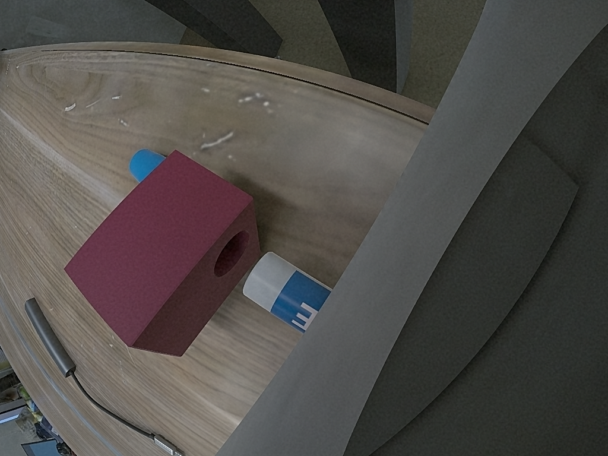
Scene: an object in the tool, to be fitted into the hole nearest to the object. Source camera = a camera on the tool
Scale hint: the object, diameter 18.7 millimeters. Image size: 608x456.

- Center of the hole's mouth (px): (232, 254)
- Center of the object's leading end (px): (257, 272)
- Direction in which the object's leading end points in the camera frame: [-0.85, -0.51, 0.17]
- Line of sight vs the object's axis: 77.3°
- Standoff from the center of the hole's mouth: 12.5 mm
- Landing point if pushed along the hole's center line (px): (230, 254)

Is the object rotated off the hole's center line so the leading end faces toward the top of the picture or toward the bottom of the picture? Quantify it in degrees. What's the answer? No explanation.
1.0° down

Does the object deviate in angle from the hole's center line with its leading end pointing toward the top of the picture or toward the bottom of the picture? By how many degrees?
1.0° down

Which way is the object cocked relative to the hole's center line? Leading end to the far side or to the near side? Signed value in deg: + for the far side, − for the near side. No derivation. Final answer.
-1.6
